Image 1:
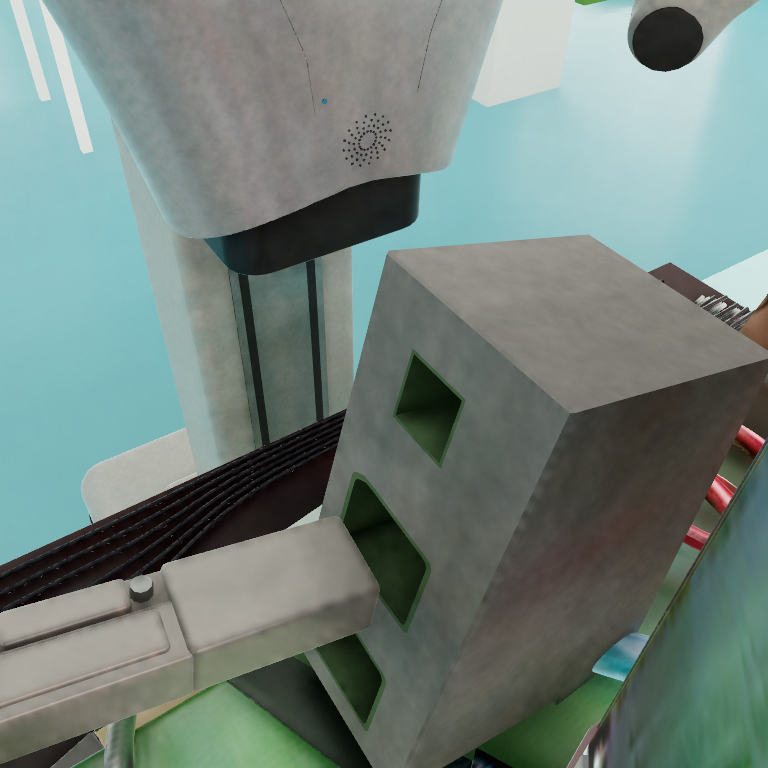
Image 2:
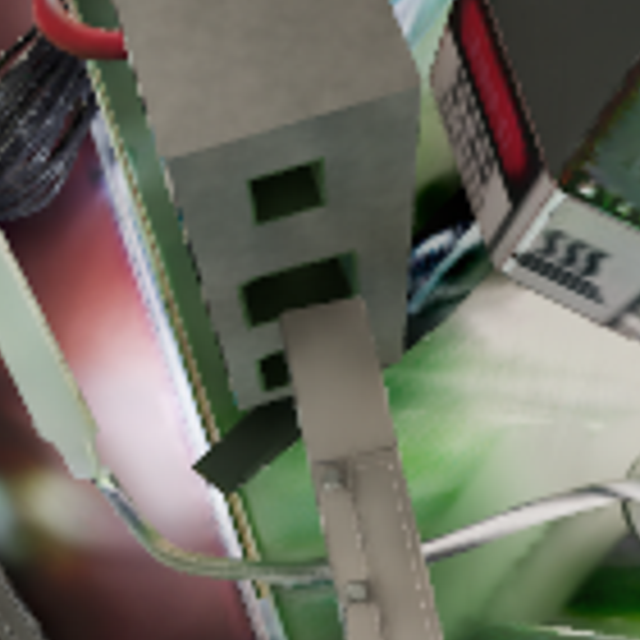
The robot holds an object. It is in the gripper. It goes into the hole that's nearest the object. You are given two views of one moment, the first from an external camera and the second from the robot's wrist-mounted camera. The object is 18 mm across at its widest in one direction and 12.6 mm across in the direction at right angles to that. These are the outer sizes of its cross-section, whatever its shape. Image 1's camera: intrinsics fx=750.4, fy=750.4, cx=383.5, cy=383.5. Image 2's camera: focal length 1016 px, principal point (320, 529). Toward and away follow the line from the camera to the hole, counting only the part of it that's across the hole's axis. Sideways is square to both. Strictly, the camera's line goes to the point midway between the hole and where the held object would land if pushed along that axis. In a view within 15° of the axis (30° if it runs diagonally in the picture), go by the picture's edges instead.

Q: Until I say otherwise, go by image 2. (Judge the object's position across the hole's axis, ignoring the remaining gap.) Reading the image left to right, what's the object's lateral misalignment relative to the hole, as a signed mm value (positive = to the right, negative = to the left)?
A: +2.5 mm

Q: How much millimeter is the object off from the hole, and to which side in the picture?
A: 2.5 mm to the right

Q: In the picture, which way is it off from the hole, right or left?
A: right

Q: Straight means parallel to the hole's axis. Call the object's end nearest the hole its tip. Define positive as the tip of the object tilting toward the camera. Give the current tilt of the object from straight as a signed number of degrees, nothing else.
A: 4.3

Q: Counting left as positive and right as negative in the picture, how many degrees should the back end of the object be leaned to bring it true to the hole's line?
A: -6.1°

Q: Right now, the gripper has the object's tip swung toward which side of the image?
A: Right

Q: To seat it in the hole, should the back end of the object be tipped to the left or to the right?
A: right
